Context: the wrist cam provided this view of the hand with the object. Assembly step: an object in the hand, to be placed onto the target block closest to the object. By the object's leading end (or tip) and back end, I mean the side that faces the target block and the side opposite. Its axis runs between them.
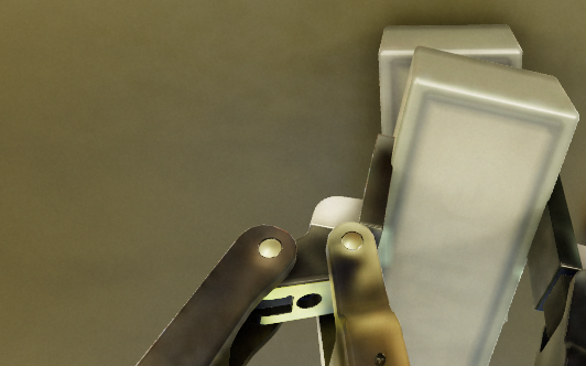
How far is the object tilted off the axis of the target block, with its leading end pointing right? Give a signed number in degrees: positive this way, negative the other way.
1
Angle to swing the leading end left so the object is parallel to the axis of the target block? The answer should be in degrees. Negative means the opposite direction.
1
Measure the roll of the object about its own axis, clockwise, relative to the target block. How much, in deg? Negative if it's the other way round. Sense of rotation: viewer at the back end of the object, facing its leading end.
14
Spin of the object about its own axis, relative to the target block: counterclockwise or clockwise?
clockwise
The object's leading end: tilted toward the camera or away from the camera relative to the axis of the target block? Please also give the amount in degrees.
away, 1°
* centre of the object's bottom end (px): (443, 210)
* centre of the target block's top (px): (450, 202)
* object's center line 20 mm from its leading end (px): (444, 246)
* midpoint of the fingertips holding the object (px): (461, 168)
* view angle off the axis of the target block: 37°
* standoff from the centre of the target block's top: 3.4 mm
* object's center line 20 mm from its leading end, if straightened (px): (445, 247)
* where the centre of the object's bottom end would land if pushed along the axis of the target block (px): (442, 204)
